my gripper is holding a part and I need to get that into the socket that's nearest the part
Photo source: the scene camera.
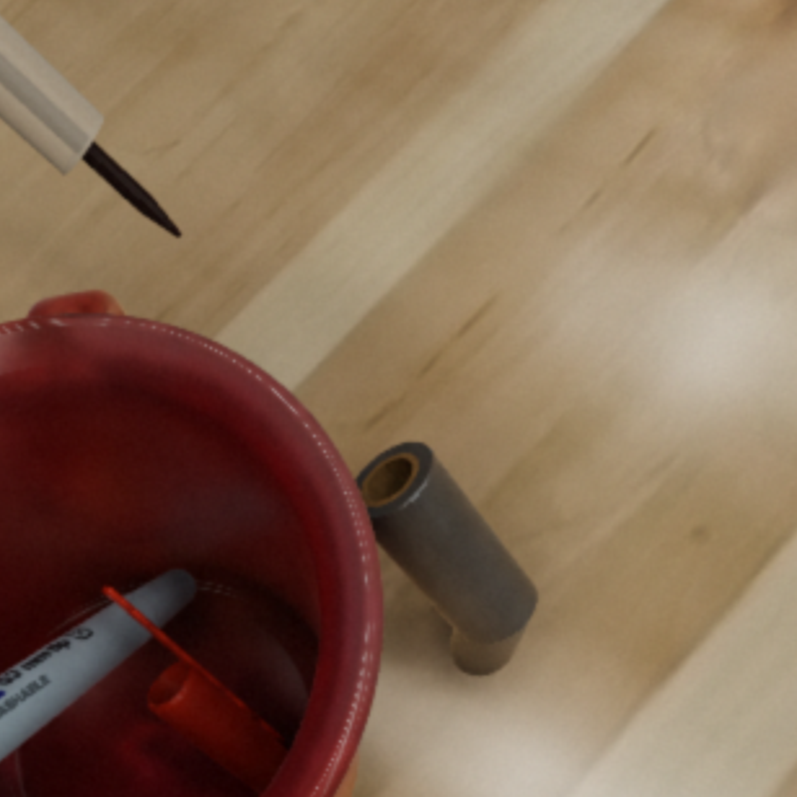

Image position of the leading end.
(180, 235)
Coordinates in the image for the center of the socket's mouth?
(388, 479)
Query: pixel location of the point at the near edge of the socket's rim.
(398, 491)
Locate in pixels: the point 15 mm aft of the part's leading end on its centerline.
(90, 151)
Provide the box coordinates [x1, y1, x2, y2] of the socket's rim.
[365, 458, 412, 501]
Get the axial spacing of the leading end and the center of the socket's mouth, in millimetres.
50 mm
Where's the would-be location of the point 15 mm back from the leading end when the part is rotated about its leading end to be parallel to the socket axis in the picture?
(99, 139)
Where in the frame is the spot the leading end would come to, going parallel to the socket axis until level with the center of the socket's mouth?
(381, 477)
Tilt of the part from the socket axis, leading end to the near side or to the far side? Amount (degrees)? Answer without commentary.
Far side, 2 degrees
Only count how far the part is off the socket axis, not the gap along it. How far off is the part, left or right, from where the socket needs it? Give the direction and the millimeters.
1 mm left
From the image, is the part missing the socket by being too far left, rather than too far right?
Yes
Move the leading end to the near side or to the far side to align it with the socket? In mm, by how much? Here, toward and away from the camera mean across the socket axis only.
Near side, 2 mm
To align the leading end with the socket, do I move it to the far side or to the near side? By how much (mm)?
Near side, 2 mm
